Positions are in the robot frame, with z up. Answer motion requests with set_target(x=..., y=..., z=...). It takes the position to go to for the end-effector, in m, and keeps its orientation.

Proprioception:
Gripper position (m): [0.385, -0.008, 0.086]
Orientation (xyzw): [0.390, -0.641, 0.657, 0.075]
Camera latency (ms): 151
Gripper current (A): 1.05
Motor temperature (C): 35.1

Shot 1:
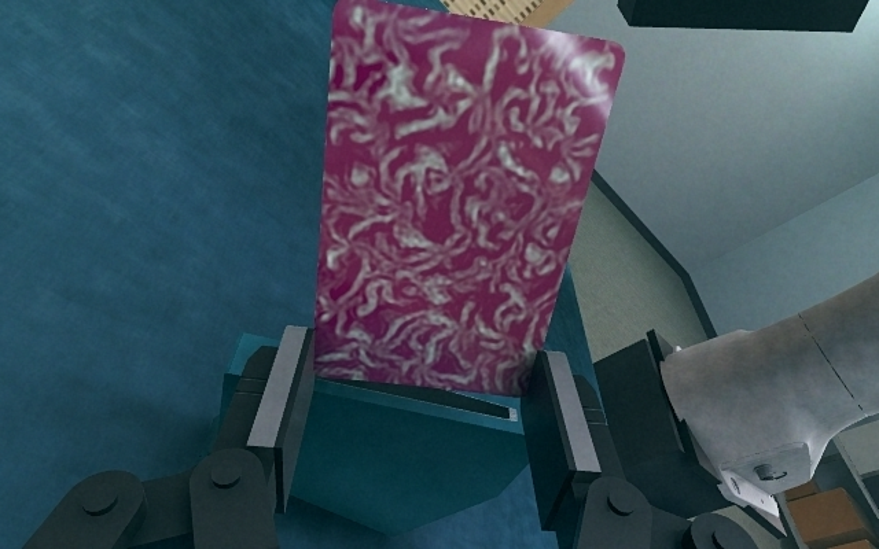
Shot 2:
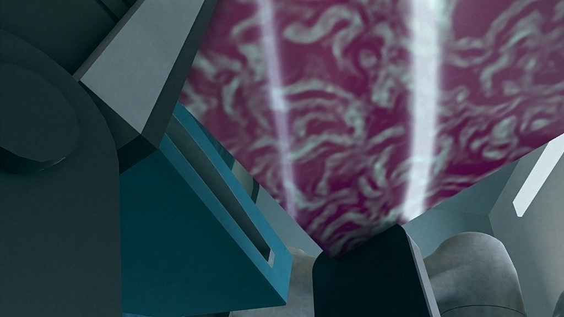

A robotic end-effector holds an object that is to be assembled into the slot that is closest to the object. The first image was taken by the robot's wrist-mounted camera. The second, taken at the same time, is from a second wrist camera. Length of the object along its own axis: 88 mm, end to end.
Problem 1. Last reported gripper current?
1.05 A
